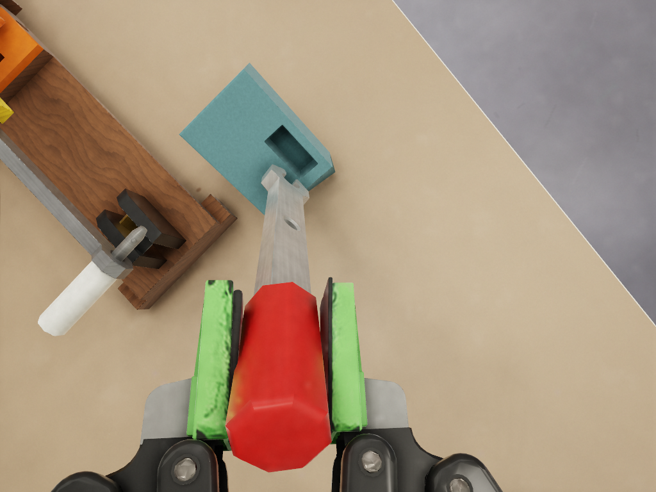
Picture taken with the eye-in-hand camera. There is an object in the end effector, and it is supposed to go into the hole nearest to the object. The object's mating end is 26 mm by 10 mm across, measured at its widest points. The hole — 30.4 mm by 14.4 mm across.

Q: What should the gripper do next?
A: Tilt the object's tail end 3.7° farther from the camera, pivoting on its leading end. Turn it 9.1° clockwise, as seen from its tail end. Move the object 2.1 mm right and 15.9 mm closer to the camera. Then guide it straight in.
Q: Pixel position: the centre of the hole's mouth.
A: (291,152)
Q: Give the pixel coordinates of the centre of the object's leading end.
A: (285,180)
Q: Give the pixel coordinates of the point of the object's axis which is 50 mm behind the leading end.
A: (285,211)
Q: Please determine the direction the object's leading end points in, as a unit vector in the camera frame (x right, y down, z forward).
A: [-0.08, -0.43, 0.90]
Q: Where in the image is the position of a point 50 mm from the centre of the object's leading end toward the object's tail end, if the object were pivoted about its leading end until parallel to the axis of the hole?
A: (282,217)
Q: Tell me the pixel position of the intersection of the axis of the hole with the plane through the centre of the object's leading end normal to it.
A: (291,154)
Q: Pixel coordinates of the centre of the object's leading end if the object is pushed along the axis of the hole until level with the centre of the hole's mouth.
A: (285,178)
